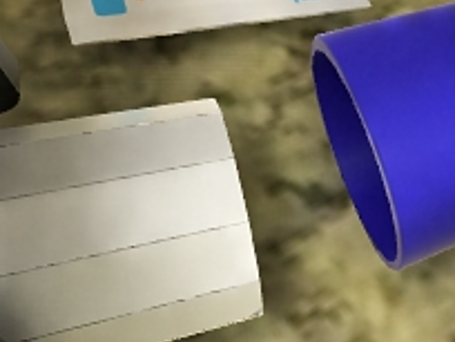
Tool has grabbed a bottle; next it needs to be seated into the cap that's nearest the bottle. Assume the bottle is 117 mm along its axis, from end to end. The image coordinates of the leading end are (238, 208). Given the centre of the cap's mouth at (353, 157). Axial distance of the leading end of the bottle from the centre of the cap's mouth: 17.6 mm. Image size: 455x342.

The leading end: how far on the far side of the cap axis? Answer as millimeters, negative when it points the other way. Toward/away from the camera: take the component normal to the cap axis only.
3
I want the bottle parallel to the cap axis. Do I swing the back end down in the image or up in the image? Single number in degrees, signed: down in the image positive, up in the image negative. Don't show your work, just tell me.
7
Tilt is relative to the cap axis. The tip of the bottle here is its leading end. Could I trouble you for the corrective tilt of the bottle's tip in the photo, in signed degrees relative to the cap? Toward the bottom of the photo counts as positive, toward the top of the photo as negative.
-7°
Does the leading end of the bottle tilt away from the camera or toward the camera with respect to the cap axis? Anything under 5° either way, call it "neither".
neither
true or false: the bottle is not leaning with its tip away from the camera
false
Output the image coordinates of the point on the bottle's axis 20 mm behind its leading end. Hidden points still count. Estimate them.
(78, 243)
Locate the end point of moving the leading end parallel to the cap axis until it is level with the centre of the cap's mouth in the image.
(354, 168)
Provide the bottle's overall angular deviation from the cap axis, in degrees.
7°
